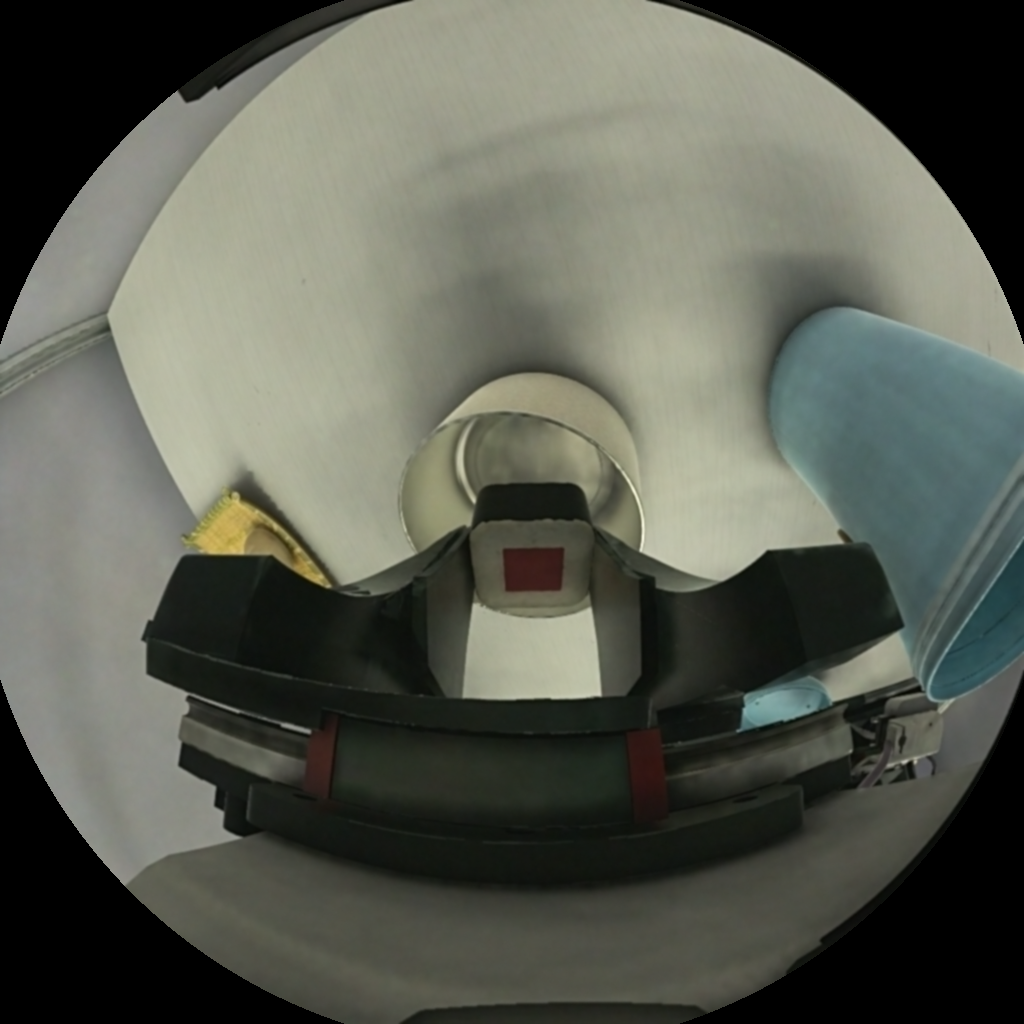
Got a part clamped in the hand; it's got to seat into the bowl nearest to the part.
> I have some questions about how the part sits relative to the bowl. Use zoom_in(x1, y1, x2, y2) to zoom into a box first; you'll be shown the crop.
zoom_in(400, 170, 920, 690)
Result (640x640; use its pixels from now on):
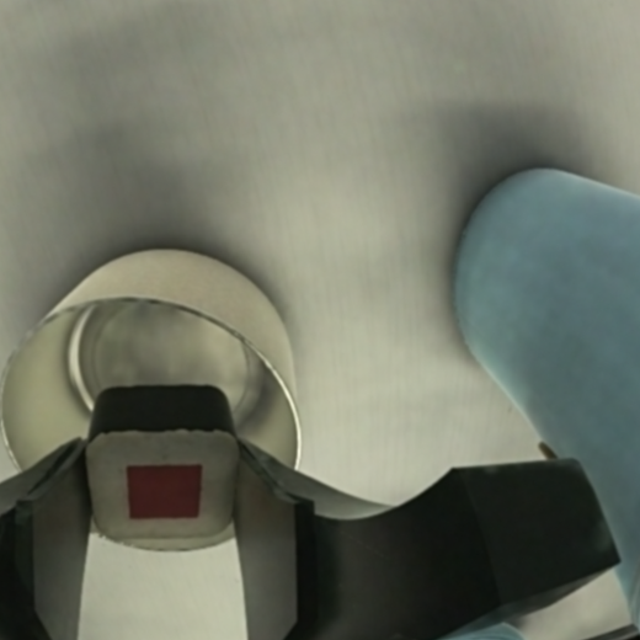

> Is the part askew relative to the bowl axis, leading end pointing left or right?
Left

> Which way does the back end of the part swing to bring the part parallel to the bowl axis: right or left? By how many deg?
Left, 11°

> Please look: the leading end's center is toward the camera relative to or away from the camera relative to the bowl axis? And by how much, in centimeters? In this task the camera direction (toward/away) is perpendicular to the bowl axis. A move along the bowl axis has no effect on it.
Toward, 1.5 cm

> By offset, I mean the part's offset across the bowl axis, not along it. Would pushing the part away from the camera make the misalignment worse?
No

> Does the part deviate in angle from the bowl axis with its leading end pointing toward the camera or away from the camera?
Away

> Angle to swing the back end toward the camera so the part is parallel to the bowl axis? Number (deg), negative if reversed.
-4

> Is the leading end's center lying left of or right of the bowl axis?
Right

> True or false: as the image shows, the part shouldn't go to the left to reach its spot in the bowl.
False

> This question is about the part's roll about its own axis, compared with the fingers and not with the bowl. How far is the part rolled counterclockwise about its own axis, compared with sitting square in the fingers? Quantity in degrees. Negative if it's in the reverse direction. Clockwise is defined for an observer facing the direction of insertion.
-1
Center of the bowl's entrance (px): [140, 449]
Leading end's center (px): [161, 439]
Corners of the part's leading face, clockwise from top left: [91, 383], [230, 381], [220, 485], [102, 487]
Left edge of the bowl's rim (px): [0, 400]
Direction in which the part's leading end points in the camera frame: [0.02, -0.56, 0.83]
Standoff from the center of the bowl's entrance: 0.9 cm
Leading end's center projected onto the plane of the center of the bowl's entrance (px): [166, 423]
